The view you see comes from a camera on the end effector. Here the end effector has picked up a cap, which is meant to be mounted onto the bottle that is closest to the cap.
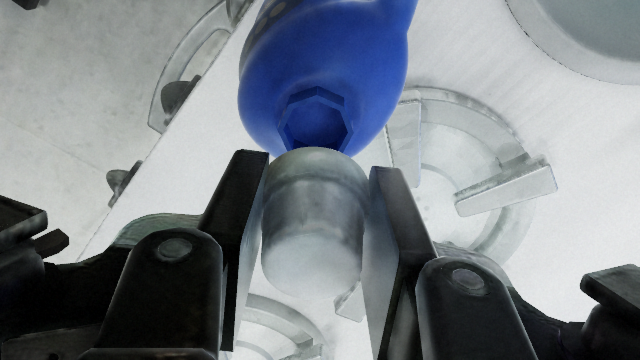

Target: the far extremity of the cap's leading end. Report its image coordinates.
(311, 232)
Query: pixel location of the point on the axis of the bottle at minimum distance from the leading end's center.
(312, 176)
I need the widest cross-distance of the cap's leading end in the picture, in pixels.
111 px
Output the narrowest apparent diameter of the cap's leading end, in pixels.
87 px
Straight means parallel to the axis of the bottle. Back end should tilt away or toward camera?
toward
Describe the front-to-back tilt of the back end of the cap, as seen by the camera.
Leaning away from the camera
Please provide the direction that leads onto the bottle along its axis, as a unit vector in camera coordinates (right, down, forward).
[0.02, -0.52, 0.85]
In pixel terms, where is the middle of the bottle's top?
(315, 131)
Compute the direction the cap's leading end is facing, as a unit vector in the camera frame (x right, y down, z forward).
[0.01, -0.59, 0.81]
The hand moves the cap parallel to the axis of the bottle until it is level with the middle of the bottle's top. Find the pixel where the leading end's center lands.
(317, 144)
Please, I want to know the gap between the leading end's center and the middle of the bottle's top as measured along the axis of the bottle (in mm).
22.7 mm
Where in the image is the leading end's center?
(314, 191)
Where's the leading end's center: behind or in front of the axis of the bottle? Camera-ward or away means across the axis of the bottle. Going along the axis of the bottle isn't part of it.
behind
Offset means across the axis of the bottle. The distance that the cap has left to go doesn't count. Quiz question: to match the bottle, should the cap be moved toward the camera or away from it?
Toward it
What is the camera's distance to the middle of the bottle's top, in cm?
13.0 cm
